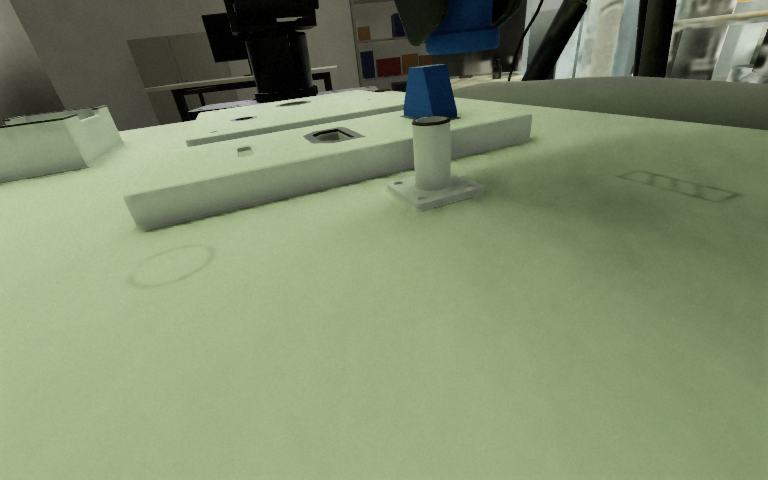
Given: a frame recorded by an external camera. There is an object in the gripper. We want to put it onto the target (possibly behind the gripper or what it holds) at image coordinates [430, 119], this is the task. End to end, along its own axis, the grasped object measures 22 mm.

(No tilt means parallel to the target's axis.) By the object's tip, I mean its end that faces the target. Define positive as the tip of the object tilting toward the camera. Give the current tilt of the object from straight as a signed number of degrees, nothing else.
-1.7
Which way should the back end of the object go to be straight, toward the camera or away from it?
Away from the camera, by 1.7°.
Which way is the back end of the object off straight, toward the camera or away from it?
Toward the camera, by 1.7°.
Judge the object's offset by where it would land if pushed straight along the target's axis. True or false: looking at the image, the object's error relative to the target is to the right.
True
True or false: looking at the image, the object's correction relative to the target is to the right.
False
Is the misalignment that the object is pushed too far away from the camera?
Yes
